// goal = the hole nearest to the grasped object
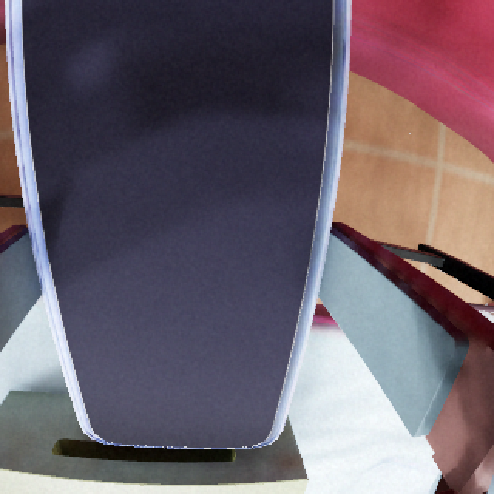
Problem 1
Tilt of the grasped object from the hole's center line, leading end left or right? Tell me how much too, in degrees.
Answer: 0.5 deg right
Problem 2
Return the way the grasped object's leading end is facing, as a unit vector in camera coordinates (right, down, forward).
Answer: [0.00, 0.85, 0.53]
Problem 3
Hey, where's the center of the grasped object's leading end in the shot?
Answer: [180, 441]
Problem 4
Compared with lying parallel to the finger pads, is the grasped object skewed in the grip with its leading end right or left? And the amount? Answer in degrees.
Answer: 0.1 deg right
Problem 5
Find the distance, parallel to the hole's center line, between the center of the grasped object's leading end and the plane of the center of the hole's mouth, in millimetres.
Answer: 9.8 mm
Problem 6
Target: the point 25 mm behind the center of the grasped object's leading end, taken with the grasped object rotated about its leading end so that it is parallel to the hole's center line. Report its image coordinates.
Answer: [179, 392]
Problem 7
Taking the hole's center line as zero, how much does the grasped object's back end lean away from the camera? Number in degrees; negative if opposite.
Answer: -10.6
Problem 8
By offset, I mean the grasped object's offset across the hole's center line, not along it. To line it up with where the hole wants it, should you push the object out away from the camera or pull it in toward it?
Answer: Push out
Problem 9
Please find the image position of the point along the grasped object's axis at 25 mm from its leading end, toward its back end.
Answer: [180, 401]
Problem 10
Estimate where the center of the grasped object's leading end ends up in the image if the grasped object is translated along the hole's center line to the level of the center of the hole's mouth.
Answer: [181, 458]
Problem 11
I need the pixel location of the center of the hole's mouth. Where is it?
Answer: [141, 452]
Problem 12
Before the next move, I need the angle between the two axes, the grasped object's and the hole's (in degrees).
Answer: 10.6
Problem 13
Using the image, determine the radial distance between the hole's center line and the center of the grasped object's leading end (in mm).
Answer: 17.4
